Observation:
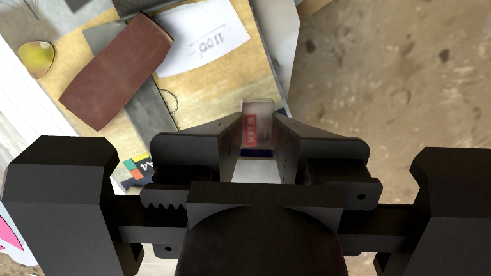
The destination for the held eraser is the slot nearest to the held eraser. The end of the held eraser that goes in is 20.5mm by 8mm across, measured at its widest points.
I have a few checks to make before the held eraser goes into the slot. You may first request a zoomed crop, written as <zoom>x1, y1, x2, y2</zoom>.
<zoom>200, 70, 300, 170</zoom>
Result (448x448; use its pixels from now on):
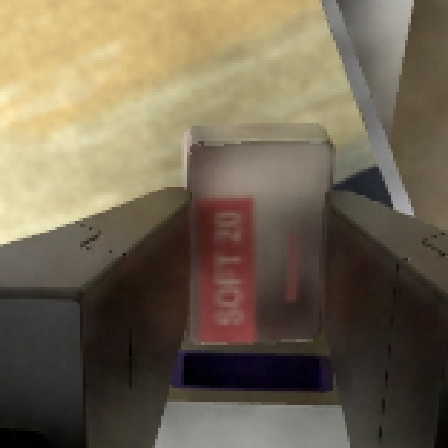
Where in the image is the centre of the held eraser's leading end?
[251, 333]
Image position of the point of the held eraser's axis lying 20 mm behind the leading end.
[256, 209]
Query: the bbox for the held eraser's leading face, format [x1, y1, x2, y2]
[182, 319, 322, 347]
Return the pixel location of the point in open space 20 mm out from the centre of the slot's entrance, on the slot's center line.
[256, 256]
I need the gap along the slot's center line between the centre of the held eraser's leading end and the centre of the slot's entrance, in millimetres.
6.9
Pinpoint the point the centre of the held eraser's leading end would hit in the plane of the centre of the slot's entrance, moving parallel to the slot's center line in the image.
[250, 371]
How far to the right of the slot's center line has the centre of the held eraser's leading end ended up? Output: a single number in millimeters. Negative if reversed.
-0.2
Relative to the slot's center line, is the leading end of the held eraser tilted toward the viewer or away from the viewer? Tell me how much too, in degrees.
5.1° toward
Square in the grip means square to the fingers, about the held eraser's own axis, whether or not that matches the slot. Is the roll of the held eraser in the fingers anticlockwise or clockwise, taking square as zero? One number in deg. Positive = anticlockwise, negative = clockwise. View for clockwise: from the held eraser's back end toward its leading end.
7.5
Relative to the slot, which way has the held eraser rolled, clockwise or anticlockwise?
Anticlockwise
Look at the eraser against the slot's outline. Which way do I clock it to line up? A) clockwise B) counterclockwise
A
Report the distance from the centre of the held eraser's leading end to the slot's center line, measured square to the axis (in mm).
0.2
